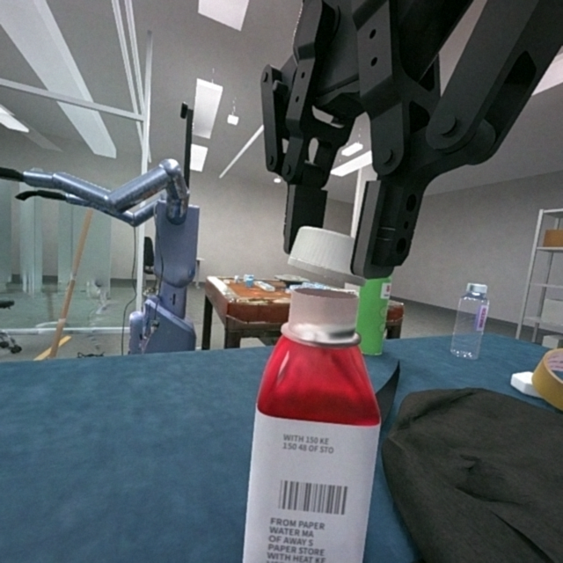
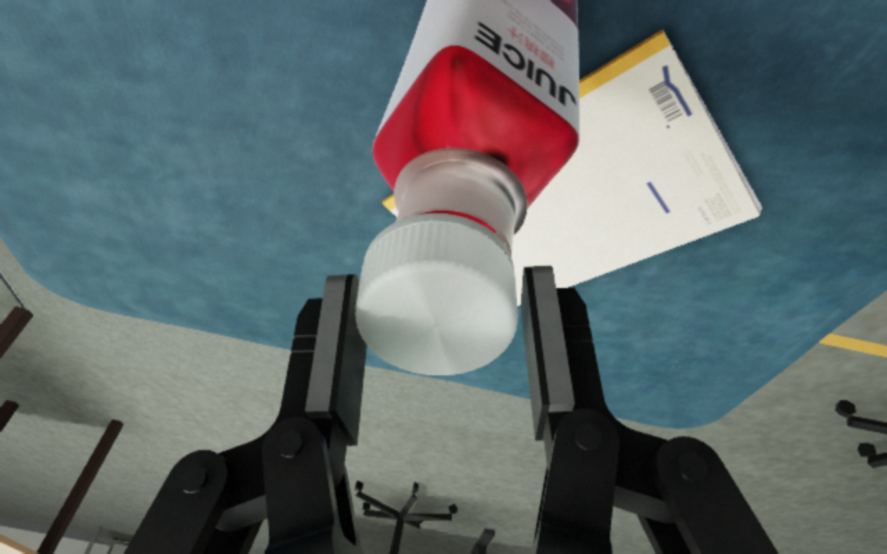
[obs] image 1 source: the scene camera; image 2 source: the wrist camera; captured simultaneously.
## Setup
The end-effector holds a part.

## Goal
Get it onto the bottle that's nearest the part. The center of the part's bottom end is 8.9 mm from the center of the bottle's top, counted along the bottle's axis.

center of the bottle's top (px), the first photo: x=325, y=292
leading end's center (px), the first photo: x=325, y=274
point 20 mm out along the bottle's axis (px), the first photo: x=329, y=253
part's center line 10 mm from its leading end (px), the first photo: x=331, y=256
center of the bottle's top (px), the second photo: x=450, y=253
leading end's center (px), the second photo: x=438, y=275
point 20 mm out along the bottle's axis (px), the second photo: x=440, y=309
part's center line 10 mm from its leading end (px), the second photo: x=438, y=300
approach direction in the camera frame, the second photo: [0.14, -0.76, 0.63]
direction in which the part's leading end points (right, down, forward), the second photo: [0.02, -0.66, 0.75]
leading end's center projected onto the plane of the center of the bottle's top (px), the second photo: x=443, y=251
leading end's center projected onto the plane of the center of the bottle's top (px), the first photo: x=323, y=291
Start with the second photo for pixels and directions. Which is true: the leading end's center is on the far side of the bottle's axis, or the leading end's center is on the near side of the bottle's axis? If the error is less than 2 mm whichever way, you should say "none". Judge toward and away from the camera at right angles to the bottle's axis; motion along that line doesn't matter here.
none
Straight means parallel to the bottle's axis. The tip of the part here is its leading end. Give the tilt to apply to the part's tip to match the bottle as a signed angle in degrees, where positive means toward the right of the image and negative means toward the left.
+5.9°
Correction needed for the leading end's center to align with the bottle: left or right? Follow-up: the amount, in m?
0.002 m right
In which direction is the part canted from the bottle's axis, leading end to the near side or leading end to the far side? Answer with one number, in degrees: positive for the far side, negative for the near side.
9.6
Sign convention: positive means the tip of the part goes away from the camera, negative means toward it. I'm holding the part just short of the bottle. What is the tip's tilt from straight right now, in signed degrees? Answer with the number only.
9.6
